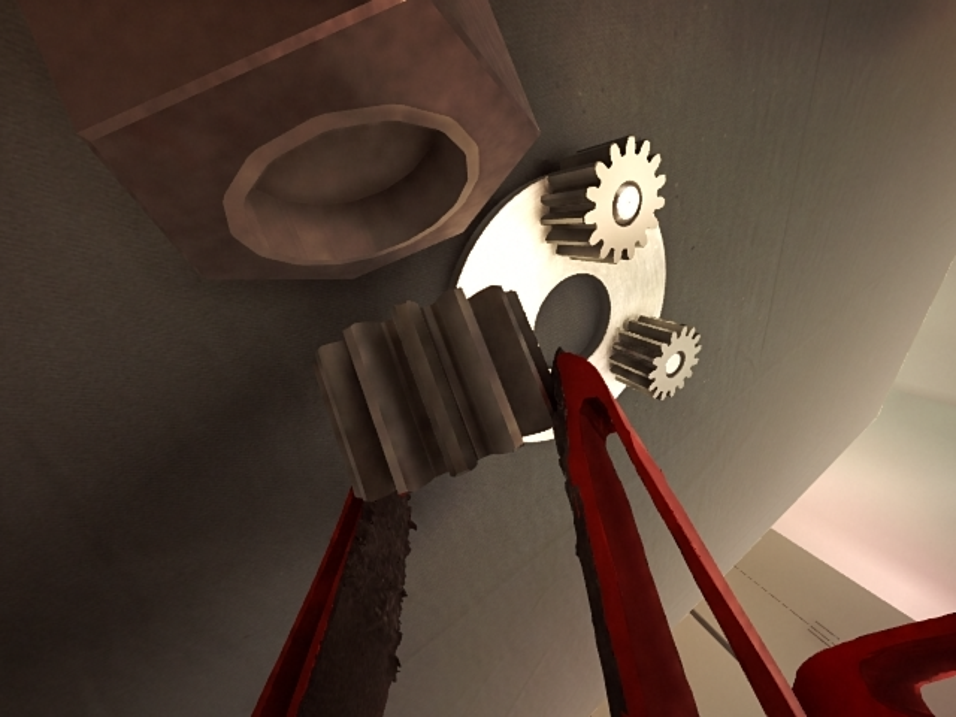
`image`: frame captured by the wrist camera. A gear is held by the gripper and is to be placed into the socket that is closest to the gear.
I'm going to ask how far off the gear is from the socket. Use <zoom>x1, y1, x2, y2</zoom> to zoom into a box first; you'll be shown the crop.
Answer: <zoom>140, 80, 610, 550</zoom>
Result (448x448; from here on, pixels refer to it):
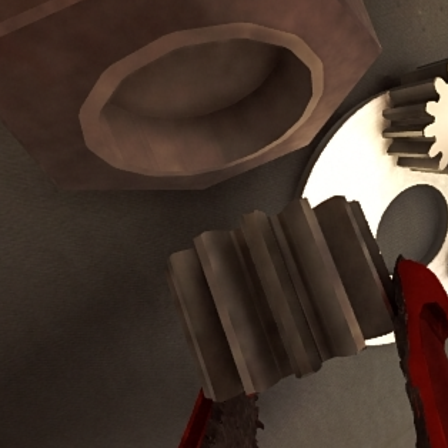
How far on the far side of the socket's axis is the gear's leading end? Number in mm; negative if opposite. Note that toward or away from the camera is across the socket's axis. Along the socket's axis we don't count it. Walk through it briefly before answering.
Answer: Leading end at [268, 241], socket at [219, 123]
Gap along the axis ≈ 27.5 mm
Pushed straight in, it lands at [219, 122]
Its miss has a component of 0.2 px to the near side
Scale that way ≈ 2.51 px/mm
Offset = 0.2 / 2.51 = 0.1 mm
Final answer: -0.1
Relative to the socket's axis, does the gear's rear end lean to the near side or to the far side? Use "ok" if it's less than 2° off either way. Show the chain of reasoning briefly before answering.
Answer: If it were straight, the gear would be seen about 84° from end-on
It's seen about 76° from end-on
Its rear end leans 84 - 76 = 8° to the near side, so its leading end points to the far side
Final answer: near side
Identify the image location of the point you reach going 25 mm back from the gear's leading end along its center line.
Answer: [309, 350]
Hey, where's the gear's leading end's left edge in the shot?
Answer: [172, 275]
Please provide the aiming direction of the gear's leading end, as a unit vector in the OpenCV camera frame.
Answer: [-0.36, -0.93, 0.11]
